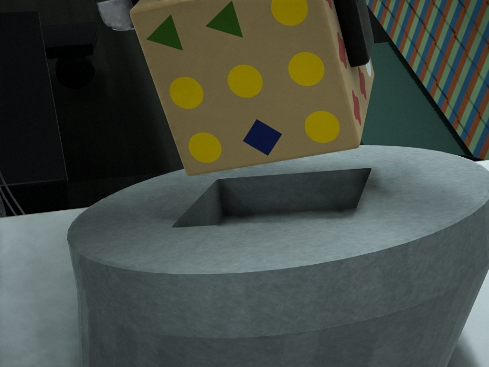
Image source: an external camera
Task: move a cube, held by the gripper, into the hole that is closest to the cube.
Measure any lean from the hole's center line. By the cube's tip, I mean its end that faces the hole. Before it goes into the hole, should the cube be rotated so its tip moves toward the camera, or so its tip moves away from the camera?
It should be rotated so its tip moves toward the camera.
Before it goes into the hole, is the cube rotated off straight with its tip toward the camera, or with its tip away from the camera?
It's rotated with its tip away from the camera.
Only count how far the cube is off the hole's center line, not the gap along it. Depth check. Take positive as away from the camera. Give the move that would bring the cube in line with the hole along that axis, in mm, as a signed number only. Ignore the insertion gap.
+4.9
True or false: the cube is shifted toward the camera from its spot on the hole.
True
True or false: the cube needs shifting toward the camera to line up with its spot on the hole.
False
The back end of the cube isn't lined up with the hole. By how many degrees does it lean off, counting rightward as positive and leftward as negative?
-8.5°
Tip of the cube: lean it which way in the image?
Left
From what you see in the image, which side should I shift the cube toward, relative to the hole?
The left
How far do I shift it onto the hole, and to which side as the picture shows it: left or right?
5.9 mm to the left
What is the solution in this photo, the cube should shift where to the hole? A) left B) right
A
